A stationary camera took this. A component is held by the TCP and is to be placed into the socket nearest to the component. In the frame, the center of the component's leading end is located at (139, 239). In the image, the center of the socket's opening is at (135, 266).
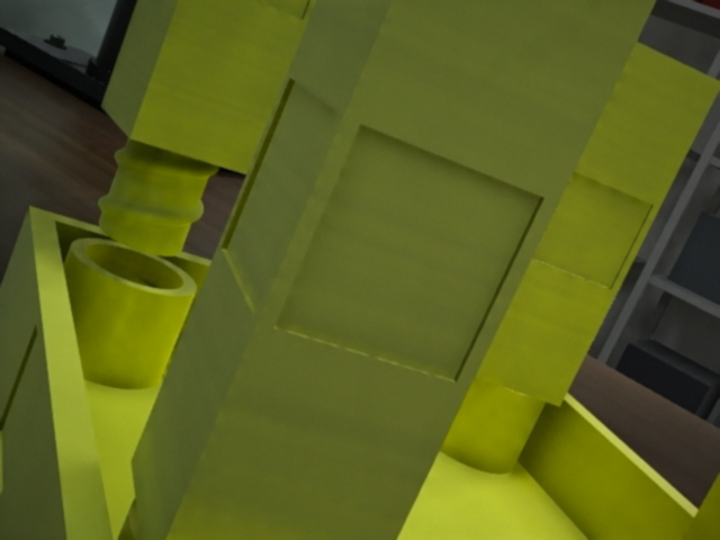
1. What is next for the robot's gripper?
Move the component 1.3 mm right and 3.4 mm farther from the camera. Then slide it straight in.
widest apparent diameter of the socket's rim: 104 px
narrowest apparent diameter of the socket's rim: 30 px
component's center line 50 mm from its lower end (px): (212, 40)
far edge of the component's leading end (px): (143, 229)
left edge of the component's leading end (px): (97, 224)
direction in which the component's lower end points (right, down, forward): [-0.38, 0.90, 0.21]
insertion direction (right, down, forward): [-0.39, 0.89, 0.21]
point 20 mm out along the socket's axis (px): (163, 192)
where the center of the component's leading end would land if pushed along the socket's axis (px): (128, 268)
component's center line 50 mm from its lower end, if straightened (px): (215, 42)
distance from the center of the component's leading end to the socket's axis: 3.6 mm
